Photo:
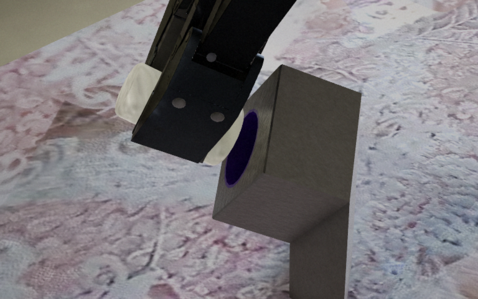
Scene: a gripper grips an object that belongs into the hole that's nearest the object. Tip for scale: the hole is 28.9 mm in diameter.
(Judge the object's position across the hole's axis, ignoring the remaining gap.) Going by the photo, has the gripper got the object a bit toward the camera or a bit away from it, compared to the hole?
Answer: A bit away from the camera, 8.6 mm.

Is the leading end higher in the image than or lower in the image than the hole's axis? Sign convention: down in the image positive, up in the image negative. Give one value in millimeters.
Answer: -2.7

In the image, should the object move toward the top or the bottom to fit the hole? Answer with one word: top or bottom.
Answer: bottom

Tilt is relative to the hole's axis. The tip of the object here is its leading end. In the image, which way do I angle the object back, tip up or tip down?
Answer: Tip up

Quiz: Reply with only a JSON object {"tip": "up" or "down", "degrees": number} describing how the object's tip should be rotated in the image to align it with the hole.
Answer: {"tip": "up", "degrees": 6}
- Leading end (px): (228, 136)
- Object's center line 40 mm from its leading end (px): (136, 92)
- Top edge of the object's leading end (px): (242, 106)
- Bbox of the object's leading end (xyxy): [211, 106, 245, 166]
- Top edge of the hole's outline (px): (253, 111)
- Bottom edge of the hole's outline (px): (228, 184)
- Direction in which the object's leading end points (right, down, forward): [0.86, 0.41, 0.31]
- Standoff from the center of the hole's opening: 3.9 mm
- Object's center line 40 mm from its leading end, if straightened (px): (130, 103)
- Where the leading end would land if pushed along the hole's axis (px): (237, 139)
